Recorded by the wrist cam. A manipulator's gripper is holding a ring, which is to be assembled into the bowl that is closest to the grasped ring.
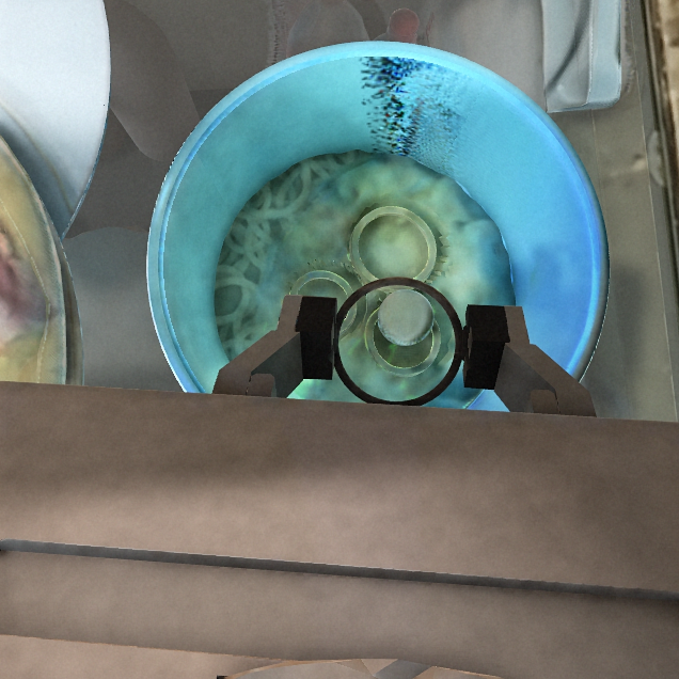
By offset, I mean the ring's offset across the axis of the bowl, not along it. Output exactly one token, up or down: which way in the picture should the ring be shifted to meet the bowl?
up

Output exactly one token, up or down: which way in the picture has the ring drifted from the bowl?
down

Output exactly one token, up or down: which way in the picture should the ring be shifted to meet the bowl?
up

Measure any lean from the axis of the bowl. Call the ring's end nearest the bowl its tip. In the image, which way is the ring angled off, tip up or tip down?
Tip up

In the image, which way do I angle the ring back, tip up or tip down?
Tip down

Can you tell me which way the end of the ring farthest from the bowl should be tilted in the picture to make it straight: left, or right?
Right
